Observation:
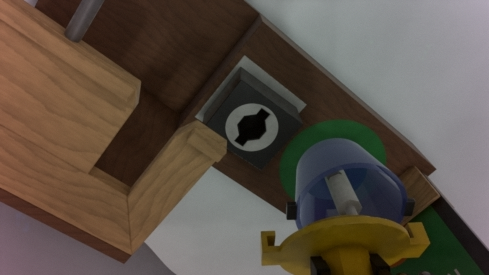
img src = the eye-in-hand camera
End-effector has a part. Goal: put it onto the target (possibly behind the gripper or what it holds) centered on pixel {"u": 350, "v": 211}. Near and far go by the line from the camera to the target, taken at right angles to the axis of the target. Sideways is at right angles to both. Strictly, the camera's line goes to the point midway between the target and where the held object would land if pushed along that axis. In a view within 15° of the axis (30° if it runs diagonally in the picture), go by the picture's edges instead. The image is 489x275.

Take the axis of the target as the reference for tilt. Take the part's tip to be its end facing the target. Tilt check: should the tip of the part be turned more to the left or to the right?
left
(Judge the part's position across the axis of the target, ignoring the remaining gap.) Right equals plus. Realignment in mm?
11.4 mm
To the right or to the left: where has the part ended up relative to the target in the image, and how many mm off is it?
To the left, 11.4 mm
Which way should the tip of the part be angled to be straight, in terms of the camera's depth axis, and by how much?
Away from the camera, 19.3°
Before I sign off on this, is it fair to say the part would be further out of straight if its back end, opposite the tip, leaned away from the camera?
Yes
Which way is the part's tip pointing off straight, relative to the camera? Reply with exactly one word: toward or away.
toward
